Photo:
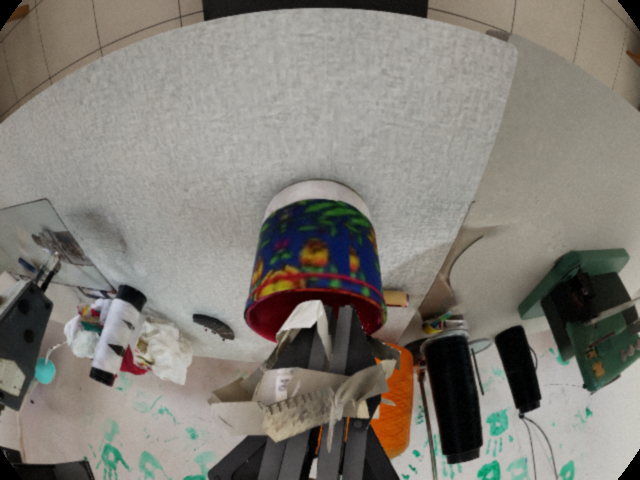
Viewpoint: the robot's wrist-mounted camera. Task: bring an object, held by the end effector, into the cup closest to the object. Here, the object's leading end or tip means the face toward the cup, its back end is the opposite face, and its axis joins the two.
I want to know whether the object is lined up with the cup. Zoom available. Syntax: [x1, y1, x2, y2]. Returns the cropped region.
[160, 120, 500, 460]
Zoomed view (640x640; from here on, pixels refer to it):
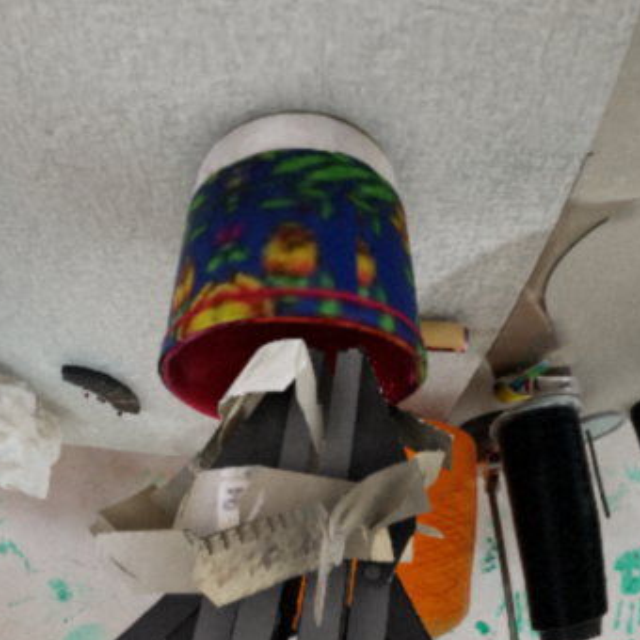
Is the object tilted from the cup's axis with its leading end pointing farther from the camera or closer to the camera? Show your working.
If it were straight, the object would be seen about 68° from end-on
It's seen about 63° from end-on
Its back end leans 68 - 63 = 5° closer to the camera, so its leading end points farther from the camera
Answer: farther
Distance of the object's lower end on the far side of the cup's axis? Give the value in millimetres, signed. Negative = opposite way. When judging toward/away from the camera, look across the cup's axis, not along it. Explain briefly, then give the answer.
Leading end at (321, 416), cup at (292, 384)
Gap along the axis ≈ 16.0 mm
Pushed straight in, it lands at (320, 363)
Its miss has a component of 20.4 px closer to the camera
Scale that way ≈ 1.53 px/mm
Offset = 20.4 / 1.53 = 13.3 mm
Answer: -13.3
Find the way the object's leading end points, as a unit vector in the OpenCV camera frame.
[0.02, -0.65, 0.76]
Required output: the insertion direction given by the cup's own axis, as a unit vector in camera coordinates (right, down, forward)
[0.00, -0.72, 0.69]
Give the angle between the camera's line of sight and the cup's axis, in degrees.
64 deg
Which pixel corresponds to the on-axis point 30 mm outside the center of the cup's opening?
(291, 479)
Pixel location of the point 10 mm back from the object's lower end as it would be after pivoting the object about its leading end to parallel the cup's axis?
(322, 452)
